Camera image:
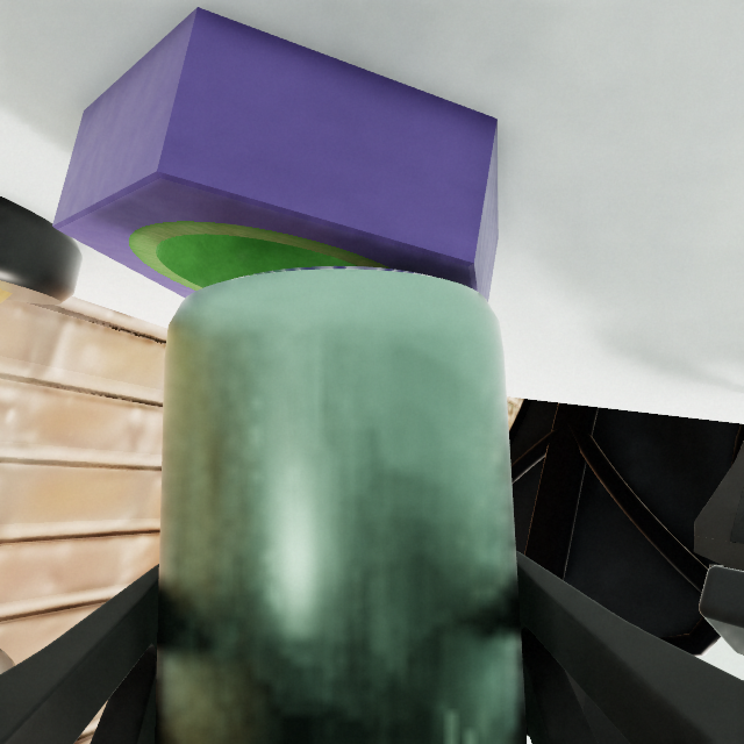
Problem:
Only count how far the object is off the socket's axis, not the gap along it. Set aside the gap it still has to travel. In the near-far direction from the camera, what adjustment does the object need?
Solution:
Move it farther from the camera.

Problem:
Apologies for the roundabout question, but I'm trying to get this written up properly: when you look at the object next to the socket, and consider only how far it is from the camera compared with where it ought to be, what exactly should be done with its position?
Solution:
Move it farther from the camera

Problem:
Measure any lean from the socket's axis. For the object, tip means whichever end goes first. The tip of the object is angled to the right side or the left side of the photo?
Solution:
It is angled to the left side.

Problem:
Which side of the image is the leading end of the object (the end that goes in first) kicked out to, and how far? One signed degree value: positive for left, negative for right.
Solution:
12°

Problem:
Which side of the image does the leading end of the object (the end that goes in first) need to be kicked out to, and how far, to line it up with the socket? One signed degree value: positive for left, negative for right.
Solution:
-12°

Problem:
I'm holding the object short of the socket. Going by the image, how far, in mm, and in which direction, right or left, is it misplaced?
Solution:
12 mm, right
